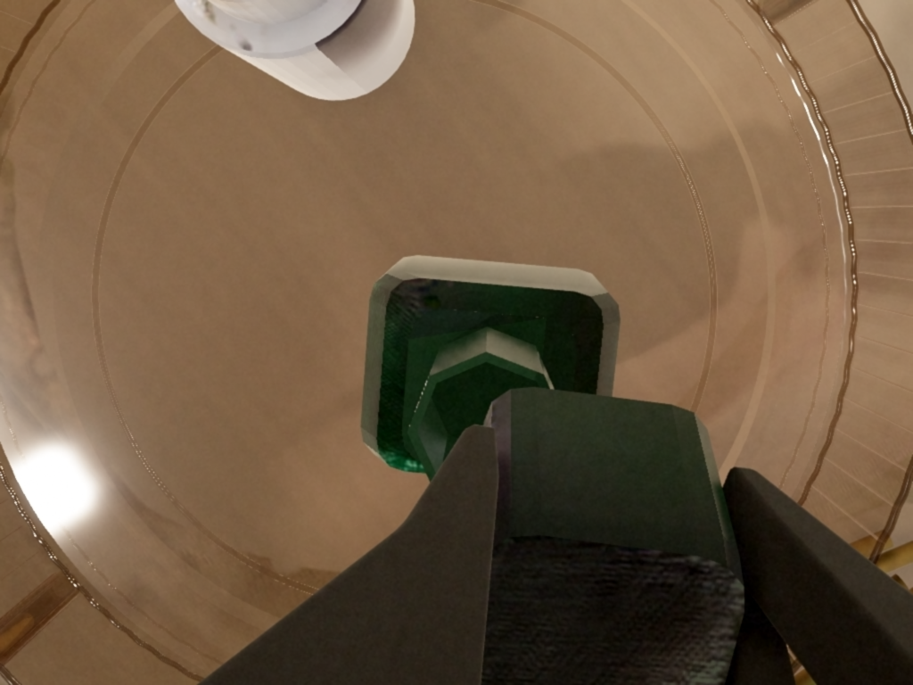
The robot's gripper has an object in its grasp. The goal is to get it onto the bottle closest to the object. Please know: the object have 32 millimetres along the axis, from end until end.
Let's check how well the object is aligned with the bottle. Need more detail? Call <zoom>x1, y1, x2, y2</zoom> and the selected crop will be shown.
<zoom>270, 145, 810, 685</zoom>
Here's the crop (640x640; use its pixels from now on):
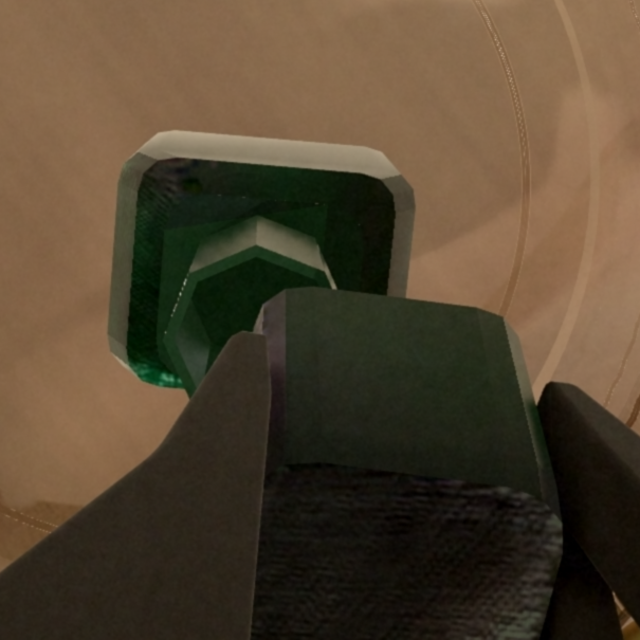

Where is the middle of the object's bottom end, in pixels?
x=374, y=407

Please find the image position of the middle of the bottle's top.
x=257, y=339

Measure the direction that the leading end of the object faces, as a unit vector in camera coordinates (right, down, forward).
[0.08, -0.39, 0.92]

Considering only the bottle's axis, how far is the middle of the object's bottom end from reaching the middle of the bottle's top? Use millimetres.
Hard to tell from nearly end-on: probably 6 to 22 mm. A look from the side would help.

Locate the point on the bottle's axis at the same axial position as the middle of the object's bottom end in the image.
x=257, y=362

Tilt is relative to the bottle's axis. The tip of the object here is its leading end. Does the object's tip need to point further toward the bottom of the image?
Yes

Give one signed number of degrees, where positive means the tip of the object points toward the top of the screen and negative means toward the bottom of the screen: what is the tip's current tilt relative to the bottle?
15

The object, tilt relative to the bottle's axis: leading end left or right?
right

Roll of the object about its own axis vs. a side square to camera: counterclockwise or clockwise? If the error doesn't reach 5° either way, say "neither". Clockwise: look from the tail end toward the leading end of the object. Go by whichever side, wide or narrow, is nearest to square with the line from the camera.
clockwise

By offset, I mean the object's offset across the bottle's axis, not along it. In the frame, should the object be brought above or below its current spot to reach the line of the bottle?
Above

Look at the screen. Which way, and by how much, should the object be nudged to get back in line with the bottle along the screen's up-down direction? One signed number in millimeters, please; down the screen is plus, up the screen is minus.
-5.2 mm

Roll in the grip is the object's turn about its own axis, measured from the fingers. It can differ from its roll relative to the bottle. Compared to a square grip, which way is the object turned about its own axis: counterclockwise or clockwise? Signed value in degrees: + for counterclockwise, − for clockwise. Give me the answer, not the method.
3

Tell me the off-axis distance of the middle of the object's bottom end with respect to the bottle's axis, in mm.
14.6 mm

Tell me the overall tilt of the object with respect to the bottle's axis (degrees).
15°
